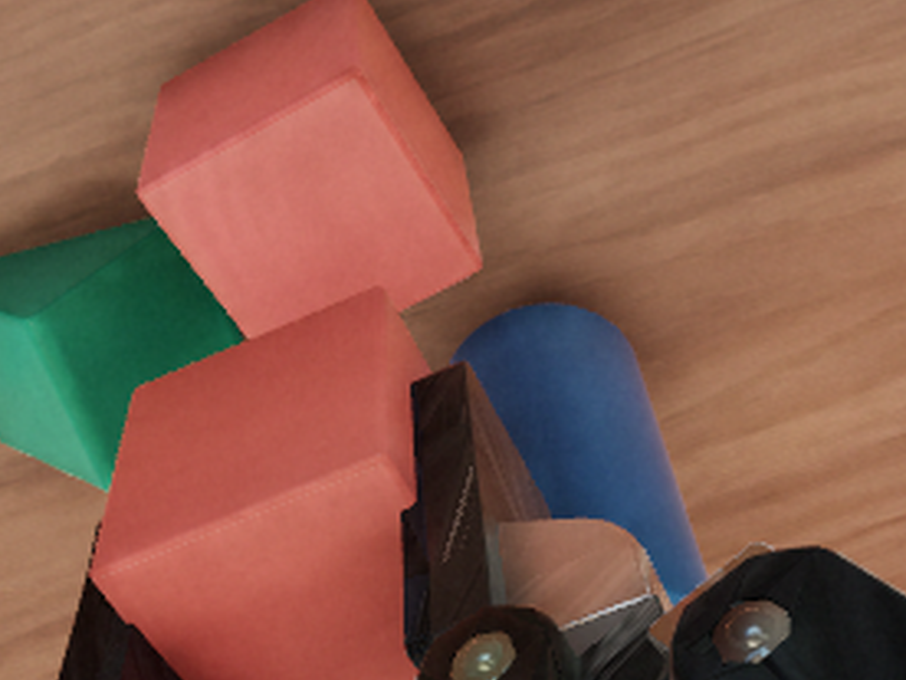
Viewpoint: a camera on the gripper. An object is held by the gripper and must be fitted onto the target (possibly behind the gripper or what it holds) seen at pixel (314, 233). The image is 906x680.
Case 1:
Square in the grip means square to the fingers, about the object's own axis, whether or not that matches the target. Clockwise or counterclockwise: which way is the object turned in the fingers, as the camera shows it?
clockwise
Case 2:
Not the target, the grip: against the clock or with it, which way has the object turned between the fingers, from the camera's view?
with
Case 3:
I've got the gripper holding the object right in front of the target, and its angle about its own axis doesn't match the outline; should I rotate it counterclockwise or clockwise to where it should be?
Rotate it 5.2° counterclockwise.
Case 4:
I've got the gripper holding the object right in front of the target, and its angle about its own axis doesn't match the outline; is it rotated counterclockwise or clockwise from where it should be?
It's rotated 5.2° clockwise from where it should be.
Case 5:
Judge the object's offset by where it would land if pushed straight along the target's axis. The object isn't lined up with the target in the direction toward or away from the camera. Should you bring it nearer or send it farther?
Nearer
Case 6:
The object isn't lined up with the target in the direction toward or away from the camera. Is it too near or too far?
Too far
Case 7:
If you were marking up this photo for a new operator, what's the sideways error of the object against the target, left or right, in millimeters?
Right, 0.7 mm
